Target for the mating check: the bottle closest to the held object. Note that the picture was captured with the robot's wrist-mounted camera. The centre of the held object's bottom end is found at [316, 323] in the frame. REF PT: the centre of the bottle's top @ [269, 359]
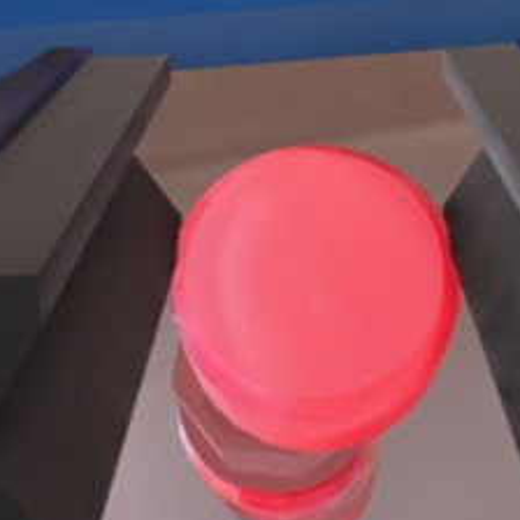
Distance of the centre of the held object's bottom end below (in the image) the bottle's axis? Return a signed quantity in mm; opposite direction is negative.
-2
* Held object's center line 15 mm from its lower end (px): [315, 283]
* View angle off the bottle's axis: 14.6 degrees
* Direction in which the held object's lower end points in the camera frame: [-0.05, 0.32, 0.95]
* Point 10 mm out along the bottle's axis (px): [264, 337]
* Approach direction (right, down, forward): [-0.03, 0.33, 0.94]
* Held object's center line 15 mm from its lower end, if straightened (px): [313, 282]
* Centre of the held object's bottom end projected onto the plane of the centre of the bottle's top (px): [318, 343]
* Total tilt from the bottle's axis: 1.1 degrees
